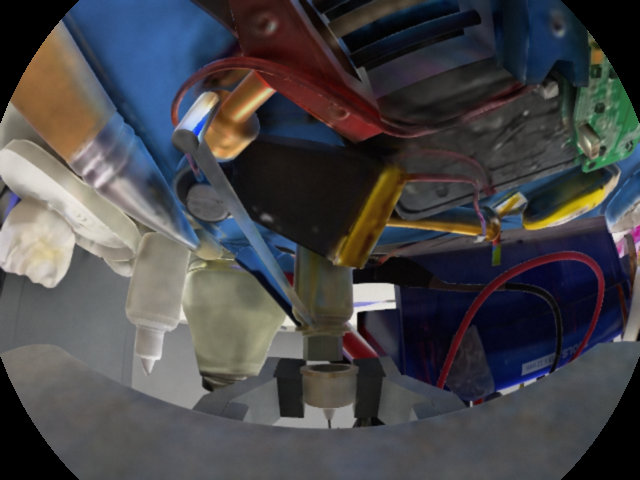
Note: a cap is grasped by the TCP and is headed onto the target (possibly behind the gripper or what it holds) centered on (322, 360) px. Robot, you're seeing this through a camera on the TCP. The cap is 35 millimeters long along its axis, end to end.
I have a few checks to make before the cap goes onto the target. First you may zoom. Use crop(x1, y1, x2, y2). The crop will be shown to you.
crop(280, 320, 390, 430)
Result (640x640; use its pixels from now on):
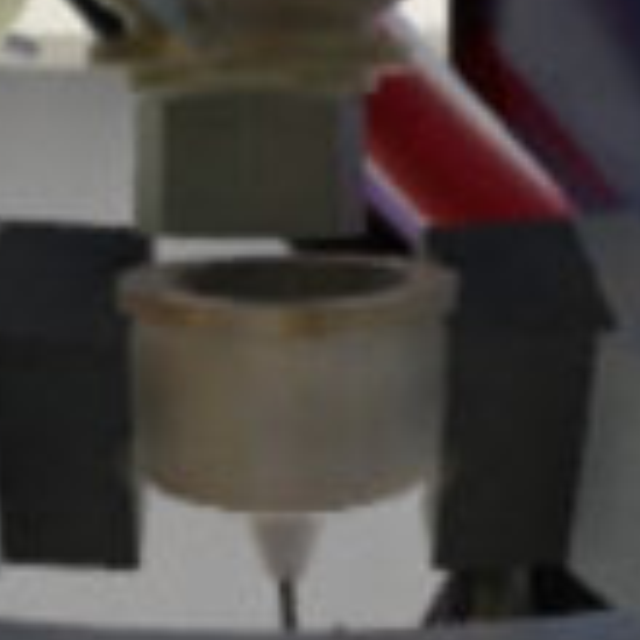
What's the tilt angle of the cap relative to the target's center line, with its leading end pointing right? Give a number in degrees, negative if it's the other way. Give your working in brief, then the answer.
Leading end at (286, 278)
20 mm back along its center line: (285, 584)
If it were straight, that would be at (284, 594)
The difference has a component of 1.4 px right
At about 17.22 px/mm, that's 1.4 / 17.22 = 0.1 mm
Its tail end leans asin(0.1 / 20) = 0° that way
Answer: 0
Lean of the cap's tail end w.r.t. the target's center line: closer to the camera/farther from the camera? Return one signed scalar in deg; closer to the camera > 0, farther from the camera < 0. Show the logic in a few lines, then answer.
Leading end at (286, 278)
20 mm back along its center line: (285, 584)
If it were straight, that would be at (284, 594)
The difference has a component of 8.7 px farther from the camera
At about 4.65 px/mm, that's 8.7 / 4.65 = 1.9 mm
Its tail end leans asin(1.9 / 20) = 5° that way, so its leading end points closer to the camera
Answer: -5
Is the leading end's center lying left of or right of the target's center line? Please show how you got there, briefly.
Leading end at (286, 278), target at (249, 234)
Gap along the axis ≈ 2.5 mm
Pushed straight on, it lands at (286, 236)
Its miss has a component of 36.6 px right
Scale that way ≈ 17.01 px/mm
Offset = 36.6 / 17.01 = 2.2 mm
Answer: right
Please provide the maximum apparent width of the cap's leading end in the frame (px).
338 px
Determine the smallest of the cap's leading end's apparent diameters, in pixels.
55 px
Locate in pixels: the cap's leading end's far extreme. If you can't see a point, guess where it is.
(284, 253)
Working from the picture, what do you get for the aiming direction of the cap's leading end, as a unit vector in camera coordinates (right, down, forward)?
[0.00, -0.93, 0.37]
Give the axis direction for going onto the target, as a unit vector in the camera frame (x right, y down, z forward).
[0.01, -0.89, 0.45]
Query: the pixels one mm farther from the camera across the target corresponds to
0.7
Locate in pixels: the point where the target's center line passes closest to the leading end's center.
(249, 275)
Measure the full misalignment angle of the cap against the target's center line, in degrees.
5 deg
